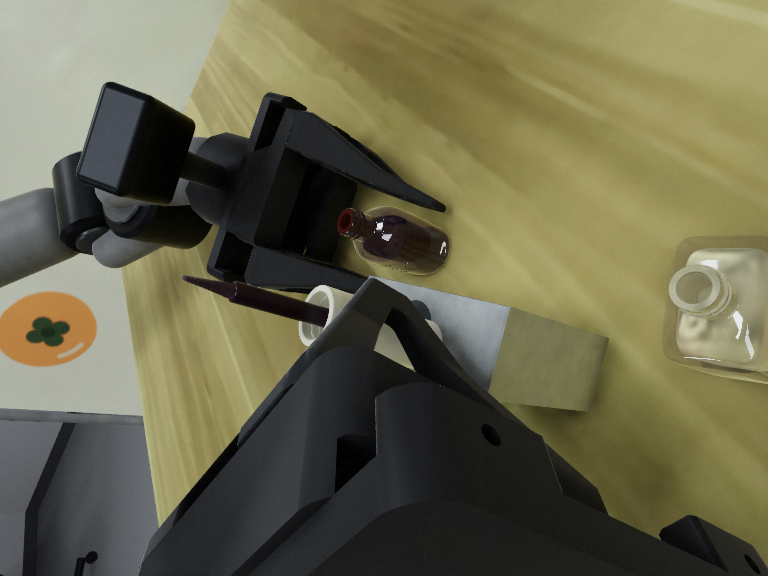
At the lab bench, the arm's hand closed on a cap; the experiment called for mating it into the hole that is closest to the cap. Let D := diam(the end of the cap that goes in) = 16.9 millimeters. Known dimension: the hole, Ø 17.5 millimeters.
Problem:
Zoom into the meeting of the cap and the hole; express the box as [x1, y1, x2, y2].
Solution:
[240, 210, 520, 490]
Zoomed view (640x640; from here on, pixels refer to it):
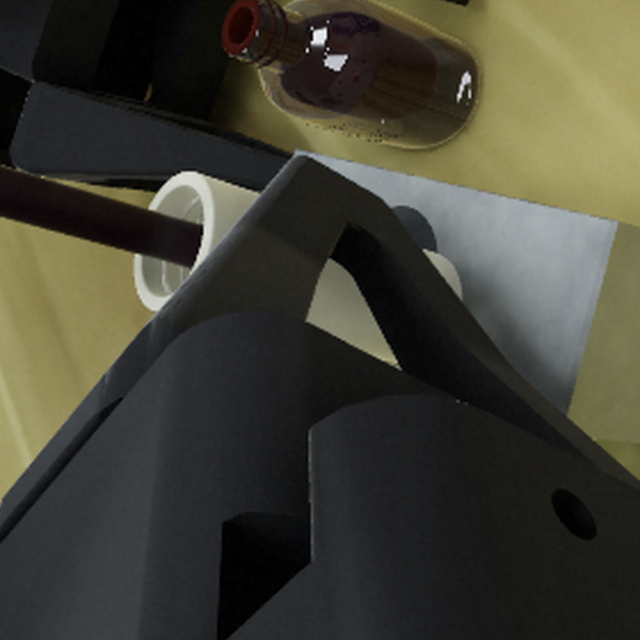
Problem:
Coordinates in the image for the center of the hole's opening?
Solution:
(393, 265)
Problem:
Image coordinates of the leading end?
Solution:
(422, 309)
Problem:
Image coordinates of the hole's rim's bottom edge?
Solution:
(380, 325)
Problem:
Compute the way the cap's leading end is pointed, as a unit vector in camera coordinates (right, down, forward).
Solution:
[0.77, 0.26, 0.58]
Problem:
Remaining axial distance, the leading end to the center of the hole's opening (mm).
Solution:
2 mm
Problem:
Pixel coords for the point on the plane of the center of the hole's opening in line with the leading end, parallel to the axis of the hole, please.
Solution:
(430, 310)
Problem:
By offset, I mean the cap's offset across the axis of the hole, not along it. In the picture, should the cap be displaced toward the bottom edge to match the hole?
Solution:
No
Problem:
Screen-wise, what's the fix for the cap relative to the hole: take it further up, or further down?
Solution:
Take it further up on the screen.
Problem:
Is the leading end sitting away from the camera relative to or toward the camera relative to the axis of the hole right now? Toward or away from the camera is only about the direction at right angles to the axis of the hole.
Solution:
Toward
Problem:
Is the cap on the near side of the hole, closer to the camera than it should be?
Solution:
Yes
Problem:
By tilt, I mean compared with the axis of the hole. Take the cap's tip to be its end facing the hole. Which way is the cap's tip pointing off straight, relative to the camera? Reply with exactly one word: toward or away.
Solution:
toward
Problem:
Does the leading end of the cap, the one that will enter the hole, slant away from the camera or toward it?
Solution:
toward
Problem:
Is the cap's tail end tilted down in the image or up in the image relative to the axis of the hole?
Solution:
Up
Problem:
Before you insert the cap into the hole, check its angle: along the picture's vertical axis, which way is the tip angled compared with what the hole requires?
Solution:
Down
